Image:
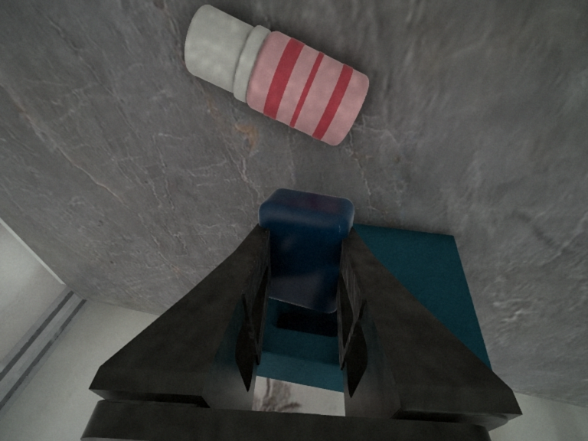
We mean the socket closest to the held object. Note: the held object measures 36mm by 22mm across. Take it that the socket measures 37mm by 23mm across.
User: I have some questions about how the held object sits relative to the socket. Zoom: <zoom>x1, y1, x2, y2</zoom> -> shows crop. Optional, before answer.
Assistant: <zoom>180, 120, 400, 340</zoom>
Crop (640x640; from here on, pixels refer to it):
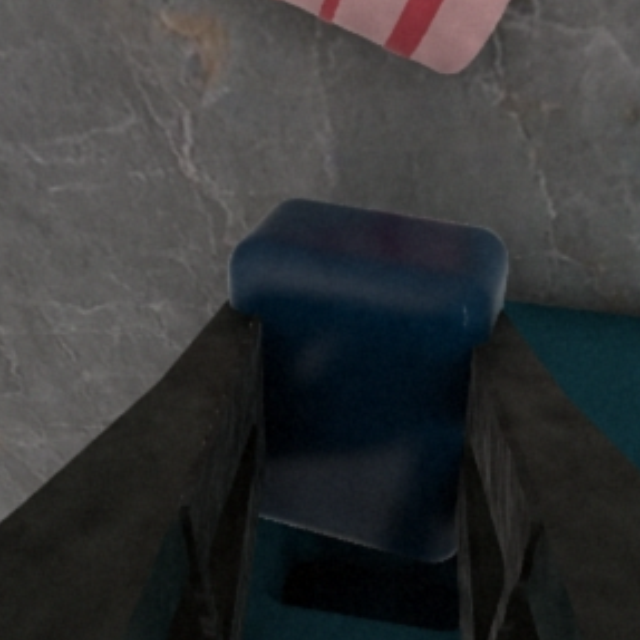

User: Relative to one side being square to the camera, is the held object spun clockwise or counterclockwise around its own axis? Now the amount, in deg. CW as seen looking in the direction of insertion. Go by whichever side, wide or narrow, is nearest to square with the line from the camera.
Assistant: clockwise, 15.9°

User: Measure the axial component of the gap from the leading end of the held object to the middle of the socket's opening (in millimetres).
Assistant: 17.3 mm

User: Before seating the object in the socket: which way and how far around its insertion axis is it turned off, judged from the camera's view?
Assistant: clockwise 9.3°

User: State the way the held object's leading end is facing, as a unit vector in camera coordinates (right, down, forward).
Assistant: [-0.01, 0.86, 0.51]

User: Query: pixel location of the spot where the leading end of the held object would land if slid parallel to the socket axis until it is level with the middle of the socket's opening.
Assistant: (357, 555)

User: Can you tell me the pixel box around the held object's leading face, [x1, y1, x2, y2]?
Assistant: [243, 443, 470, 575]

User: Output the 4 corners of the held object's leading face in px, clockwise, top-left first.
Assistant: (287, 443), (470, 489), (445, 575), (243, 518)

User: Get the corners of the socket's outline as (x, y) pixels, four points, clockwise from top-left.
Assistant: (284, 485), (479, 515), (472, 636), (255, 599)

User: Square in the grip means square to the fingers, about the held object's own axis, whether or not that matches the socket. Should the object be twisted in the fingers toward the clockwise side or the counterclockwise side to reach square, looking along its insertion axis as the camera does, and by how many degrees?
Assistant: the counterclockwise side, 16.4 degrees

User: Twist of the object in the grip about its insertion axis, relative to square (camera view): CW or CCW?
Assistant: CW

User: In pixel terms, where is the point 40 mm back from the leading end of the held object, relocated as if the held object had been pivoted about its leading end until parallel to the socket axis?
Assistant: (367, 340)

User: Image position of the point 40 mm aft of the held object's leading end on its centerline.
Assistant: (368, 294)

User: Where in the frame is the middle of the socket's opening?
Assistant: (371, 555)

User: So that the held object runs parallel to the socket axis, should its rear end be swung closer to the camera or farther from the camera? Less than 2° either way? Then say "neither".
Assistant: closer

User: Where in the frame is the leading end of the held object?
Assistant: (359, 503)
